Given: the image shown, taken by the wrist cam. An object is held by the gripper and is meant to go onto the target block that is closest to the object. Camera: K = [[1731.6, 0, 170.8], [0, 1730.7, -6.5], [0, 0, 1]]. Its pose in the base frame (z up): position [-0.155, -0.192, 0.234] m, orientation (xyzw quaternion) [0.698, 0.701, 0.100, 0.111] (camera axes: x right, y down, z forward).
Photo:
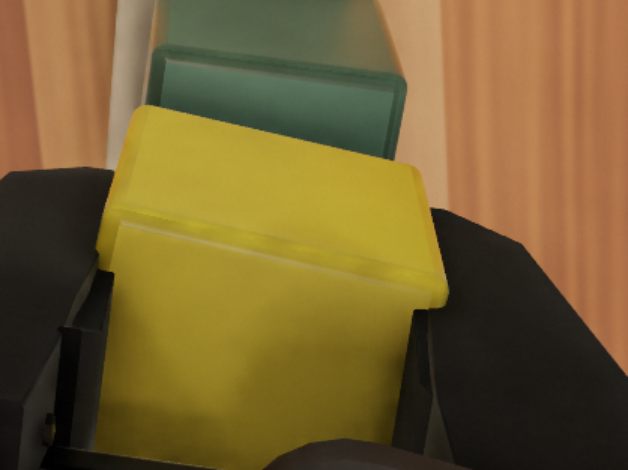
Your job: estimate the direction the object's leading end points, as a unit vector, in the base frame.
[0.08, 0.05, -1.00]
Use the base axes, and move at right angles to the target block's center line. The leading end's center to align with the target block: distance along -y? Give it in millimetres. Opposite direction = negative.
-2.2
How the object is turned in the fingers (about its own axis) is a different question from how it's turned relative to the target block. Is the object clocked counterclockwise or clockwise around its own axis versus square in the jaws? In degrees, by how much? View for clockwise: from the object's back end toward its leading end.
5.6° clockwise
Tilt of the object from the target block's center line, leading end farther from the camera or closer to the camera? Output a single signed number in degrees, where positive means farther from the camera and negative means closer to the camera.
4.8
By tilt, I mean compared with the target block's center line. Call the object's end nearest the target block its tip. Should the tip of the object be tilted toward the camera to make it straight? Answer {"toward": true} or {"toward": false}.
{"toward": true}
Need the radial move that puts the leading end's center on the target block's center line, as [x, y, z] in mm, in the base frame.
[0.1, 2.2, 0.0]
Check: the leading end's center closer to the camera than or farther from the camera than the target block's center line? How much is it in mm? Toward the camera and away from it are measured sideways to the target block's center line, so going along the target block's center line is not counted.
0.3 mm closer
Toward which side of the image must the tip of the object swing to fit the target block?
Left
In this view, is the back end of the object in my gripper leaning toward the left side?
Yes
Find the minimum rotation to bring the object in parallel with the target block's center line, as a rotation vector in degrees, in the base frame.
[-3, 5, 0]
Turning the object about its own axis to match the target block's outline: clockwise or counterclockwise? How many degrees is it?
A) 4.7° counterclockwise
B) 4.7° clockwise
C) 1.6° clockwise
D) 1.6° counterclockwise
A
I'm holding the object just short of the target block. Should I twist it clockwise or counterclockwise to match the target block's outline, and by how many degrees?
Counterclockwise, 4.7 degrees.
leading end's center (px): [248, 262]
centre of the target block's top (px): [263, 184]
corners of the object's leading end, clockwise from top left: [136, 98], [424, 164], [356, 421], [78, 357]
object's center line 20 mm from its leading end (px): [243, 346]
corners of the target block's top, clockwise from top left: [152, 46], [411, 80], [368, 316], [120, 284]
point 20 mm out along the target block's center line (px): [270, 265]
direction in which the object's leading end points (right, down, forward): [0.06, -0.22, 0.97]
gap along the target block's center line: 19.7 mm
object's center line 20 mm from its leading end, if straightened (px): [254, 363]
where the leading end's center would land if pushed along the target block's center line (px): [243, 183]
